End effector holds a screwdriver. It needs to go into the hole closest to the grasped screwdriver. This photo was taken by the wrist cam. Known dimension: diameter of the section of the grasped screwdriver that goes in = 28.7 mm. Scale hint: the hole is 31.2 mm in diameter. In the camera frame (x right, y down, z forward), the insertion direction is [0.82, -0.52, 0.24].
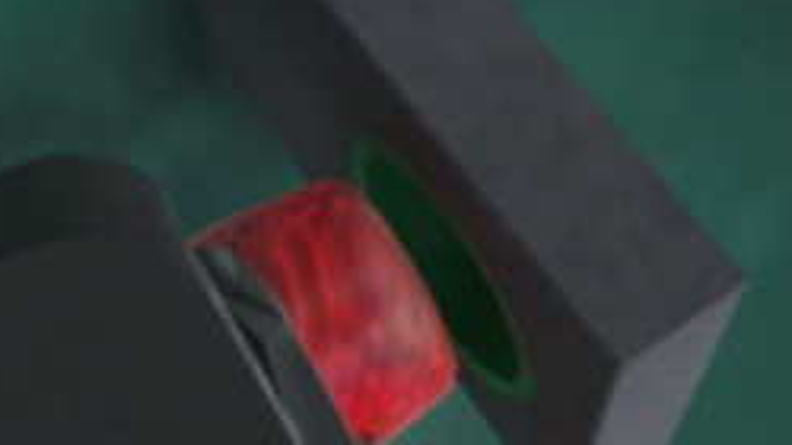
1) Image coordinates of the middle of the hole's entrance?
(439, 269)
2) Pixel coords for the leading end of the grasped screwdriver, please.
(402, 276)
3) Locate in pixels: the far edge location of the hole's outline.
(414, 284)
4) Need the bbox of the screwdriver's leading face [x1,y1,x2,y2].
[343, 173, 465, 377]
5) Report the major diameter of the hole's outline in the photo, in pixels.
266 px
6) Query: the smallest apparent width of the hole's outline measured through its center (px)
64 px
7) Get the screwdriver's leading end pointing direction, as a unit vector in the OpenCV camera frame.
[0.86, -0.49, 0.17]
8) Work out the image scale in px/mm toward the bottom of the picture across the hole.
8.5
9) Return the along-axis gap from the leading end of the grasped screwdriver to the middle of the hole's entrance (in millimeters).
7.4 mm
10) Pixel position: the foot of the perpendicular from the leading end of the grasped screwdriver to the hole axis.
(387, 302)
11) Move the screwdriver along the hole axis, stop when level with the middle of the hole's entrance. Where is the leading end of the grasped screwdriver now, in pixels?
(458, 240)
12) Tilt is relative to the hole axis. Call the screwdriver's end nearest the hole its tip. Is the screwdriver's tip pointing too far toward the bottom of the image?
Yes
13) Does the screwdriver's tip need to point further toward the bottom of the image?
No
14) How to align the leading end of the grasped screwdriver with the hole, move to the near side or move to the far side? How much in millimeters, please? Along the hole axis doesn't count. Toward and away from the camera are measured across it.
Far side, 14.7 mm
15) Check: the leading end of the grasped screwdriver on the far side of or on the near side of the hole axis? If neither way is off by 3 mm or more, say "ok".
Near side
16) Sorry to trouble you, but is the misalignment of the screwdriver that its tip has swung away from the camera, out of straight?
No
